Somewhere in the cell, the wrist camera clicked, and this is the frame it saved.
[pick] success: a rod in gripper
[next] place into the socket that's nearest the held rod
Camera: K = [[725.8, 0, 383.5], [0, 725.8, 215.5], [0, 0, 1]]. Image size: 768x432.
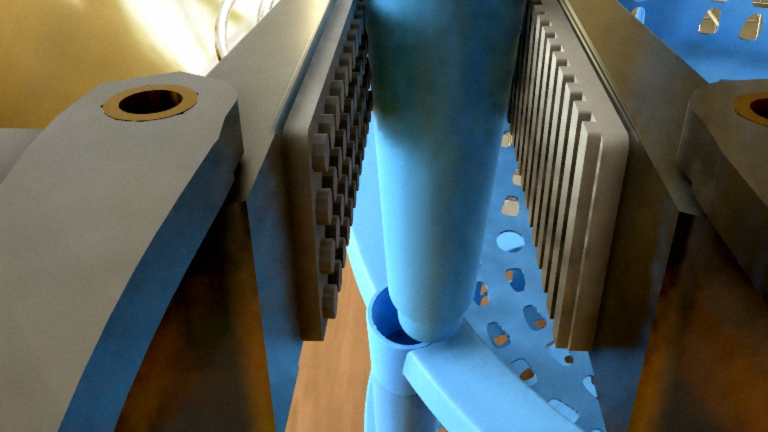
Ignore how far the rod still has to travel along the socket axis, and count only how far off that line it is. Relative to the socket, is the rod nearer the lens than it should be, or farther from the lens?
Nearer
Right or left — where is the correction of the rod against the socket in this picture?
Left
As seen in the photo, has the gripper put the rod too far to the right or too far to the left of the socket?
It has put it too far to the right.
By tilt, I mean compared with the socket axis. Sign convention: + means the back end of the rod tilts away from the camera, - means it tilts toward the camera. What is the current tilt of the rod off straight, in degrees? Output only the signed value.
-8
